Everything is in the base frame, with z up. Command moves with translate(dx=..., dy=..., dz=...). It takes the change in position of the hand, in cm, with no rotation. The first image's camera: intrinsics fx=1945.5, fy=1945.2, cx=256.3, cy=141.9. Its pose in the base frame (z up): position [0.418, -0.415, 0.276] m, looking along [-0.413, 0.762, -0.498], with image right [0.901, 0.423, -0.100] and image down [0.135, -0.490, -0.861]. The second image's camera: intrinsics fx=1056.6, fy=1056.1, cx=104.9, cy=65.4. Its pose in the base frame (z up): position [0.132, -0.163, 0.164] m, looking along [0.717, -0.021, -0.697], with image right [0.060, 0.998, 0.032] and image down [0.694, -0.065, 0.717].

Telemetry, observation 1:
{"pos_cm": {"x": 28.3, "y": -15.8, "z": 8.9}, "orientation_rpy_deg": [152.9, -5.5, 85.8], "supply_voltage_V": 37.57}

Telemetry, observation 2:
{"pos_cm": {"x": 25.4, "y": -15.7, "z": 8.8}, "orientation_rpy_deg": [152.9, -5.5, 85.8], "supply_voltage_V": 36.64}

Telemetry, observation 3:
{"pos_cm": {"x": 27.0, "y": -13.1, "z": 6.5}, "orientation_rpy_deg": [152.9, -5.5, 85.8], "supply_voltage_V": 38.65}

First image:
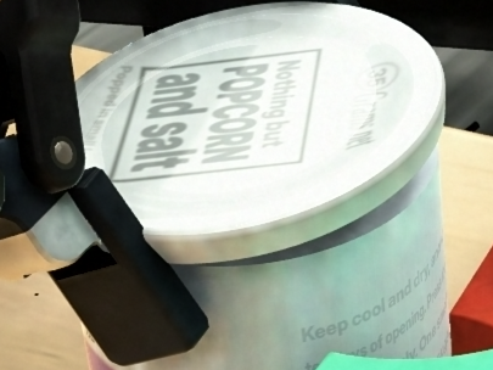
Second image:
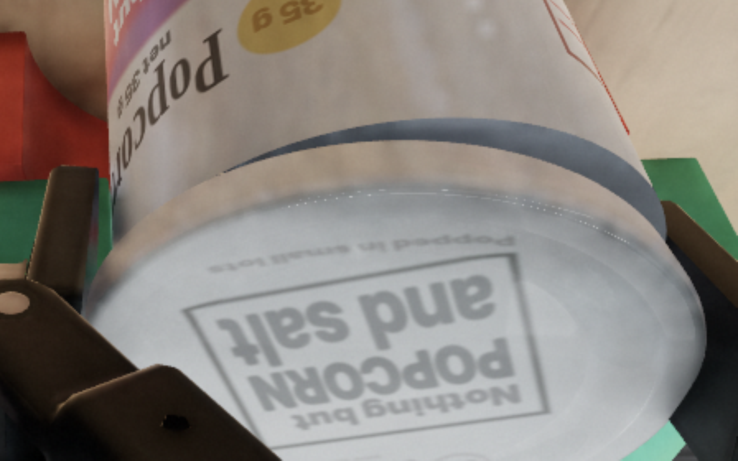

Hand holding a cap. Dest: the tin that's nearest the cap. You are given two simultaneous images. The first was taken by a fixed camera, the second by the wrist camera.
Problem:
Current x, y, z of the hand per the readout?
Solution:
{"x": 27.0, "y": -13.1, "z": 6.5}
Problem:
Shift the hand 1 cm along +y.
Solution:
translate(dx=0.0, dy=1.0, dz=0.0)
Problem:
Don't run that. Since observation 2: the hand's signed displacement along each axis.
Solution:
{"x": 1.6, "y": 2.6, "z": -2.3}
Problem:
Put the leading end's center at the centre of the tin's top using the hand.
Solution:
translate(dx=-0.1, dy=0.3, dz=-0.6)
